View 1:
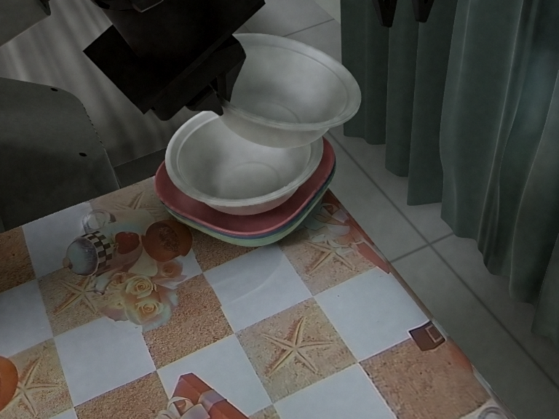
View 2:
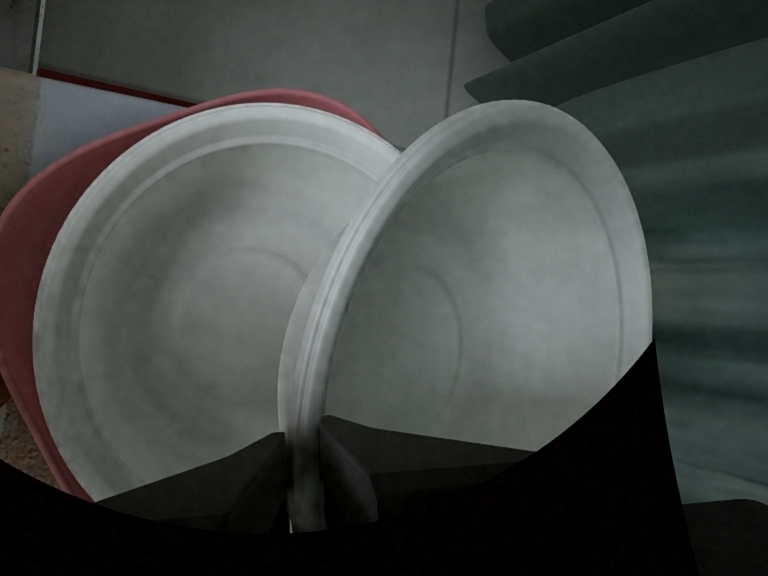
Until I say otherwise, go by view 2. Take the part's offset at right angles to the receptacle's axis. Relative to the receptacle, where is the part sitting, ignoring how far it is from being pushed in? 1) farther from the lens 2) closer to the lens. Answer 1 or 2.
1
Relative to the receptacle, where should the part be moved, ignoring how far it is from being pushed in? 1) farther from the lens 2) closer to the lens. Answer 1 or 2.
2
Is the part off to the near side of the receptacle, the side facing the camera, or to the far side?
far
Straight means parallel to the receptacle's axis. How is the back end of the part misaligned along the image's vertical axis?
Tilted down
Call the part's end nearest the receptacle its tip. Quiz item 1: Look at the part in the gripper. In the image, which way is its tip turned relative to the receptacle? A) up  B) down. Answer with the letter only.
A
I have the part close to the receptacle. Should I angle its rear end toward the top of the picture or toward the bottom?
Top
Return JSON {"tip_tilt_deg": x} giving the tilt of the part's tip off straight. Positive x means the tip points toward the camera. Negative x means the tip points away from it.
{"tip_tilt_deg": 18}
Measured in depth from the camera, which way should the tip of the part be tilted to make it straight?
Away from the camera
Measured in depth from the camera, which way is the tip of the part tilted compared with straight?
Toward the camera
